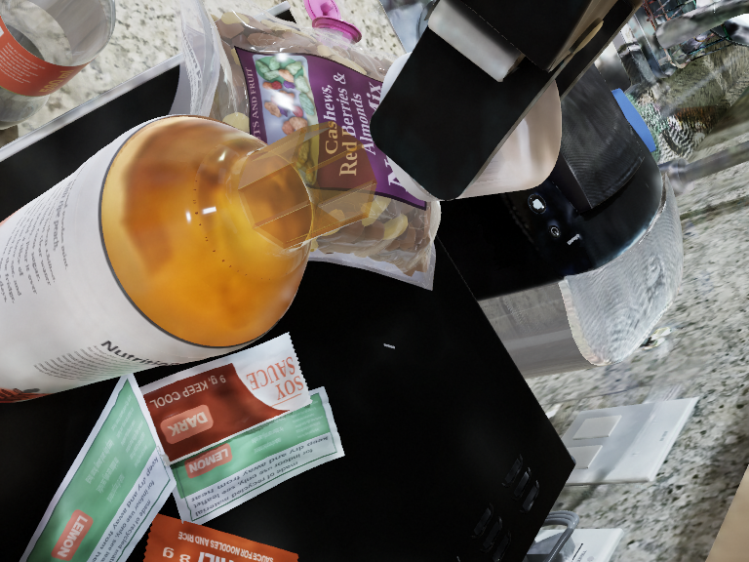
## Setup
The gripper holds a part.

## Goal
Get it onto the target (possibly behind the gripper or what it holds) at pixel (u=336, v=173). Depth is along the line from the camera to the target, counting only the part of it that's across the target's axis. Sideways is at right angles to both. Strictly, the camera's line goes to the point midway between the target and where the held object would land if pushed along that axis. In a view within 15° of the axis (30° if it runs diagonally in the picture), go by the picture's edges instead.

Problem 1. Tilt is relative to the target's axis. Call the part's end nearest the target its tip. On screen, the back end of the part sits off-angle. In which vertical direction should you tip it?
Up
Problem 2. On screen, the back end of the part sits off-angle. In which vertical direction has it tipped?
Down
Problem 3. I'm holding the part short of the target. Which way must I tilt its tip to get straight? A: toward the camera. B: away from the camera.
B
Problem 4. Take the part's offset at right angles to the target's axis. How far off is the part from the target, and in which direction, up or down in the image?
0.8 mm up
